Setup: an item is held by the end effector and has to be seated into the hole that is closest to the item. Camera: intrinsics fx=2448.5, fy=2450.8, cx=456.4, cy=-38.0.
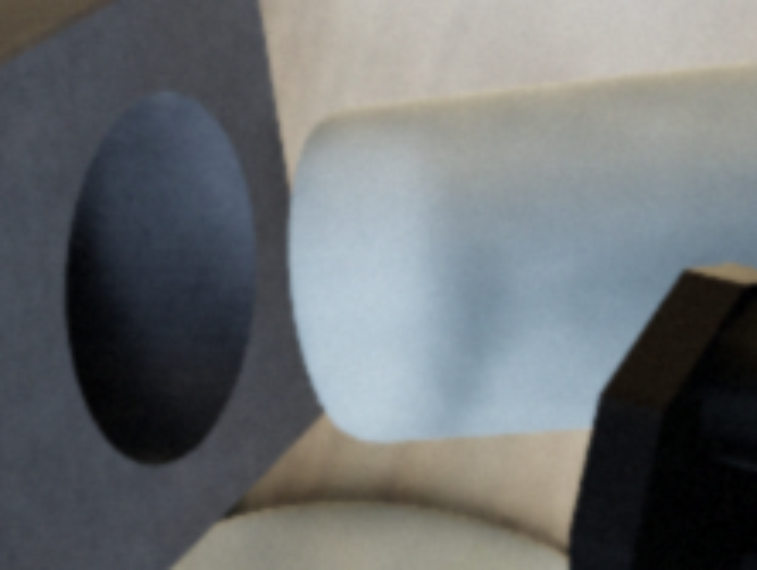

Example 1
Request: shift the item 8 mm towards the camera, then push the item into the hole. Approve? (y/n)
No. Tilt the item's tail end 6° down in the image and 7° towards the camera, pivoting on its leading end. Then make that move, and slide it straight in.
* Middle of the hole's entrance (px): (167, 277)
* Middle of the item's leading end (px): (340, 275)
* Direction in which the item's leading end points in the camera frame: [-0.95, 0.12, 0.28]
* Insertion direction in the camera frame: [-0.91, 0.03, 0.41]
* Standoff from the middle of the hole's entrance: 10 mm
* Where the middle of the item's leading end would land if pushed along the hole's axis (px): (225, 272)
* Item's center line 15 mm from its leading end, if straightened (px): (530, 280)
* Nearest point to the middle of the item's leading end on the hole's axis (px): (286, 280)
